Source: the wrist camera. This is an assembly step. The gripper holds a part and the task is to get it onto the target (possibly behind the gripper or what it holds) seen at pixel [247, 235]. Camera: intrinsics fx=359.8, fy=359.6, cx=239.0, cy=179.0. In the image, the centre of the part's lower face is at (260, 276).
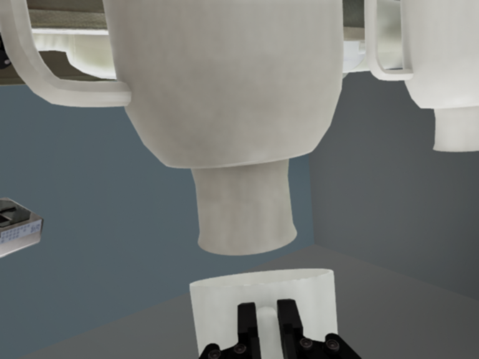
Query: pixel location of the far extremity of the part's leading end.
(259, 271)
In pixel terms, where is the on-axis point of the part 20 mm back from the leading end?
(264, 309)
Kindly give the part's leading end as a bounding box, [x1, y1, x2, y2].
[189, 268, 332, 286]
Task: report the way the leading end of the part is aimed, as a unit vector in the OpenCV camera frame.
[-0.09, -0.98, 0.18]
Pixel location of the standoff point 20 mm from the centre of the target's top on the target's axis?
(250, 265)
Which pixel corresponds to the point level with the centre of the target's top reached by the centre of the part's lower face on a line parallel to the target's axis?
(256, 234)
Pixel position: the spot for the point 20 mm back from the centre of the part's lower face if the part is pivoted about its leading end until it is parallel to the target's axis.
(263, 305)
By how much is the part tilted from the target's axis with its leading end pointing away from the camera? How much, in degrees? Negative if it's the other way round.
21
